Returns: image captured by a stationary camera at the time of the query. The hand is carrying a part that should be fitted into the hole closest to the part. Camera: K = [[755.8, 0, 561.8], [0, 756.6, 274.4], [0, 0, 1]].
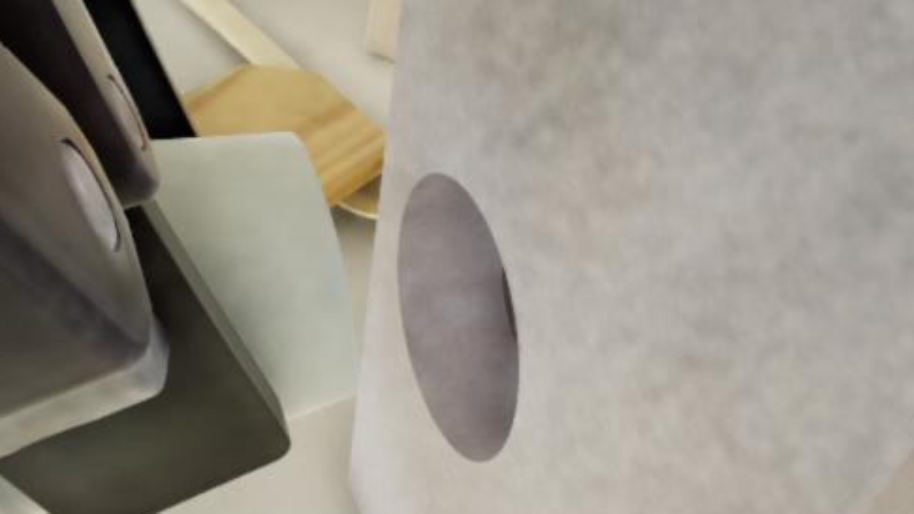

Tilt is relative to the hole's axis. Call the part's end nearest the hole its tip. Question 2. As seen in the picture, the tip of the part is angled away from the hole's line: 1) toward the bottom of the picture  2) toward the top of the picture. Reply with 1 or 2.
2
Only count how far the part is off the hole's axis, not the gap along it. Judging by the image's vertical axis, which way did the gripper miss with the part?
Up
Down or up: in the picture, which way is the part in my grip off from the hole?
up
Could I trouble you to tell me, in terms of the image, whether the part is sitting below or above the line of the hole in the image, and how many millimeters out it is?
Above, 10 mm
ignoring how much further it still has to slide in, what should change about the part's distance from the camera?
make it closer
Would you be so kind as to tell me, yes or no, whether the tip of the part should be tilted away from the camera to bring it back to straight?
Yes
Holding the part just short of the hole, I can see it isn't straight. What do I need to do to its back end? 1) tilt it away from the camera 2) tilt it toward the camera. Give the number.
2
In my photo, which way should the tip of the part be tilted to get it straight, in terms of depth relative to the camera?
Away from the camera
